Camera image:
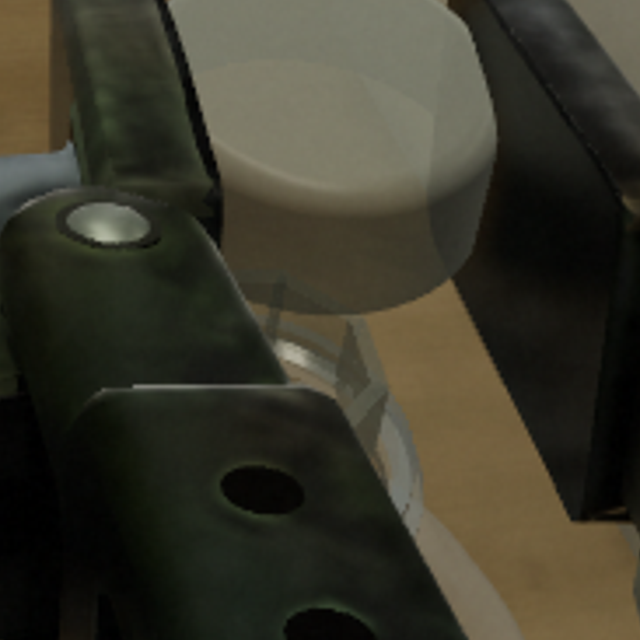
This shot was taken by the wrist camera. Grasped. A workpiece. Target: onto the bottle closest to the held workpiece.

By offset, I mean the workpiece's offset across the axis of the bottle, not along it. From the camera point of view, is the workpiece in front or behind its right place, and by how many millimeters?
In front, 6.4 mm
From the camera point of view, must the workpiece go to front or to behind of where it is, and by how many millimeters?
To behind, 6.4 mm
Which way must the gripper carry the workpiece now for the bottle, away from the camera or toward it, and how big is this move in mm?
Away from the camera, 6.4 mm.
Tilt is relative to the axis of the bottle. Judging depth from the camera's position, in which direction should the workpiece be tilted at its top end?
Away from the camera's position
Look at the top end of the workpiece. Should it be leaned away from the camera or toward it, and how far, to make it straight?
Away from the camera, 5 degrees
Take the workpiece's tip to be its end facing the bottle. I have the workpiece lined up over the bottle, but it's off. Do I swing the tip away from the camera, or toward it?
Toward the camera.
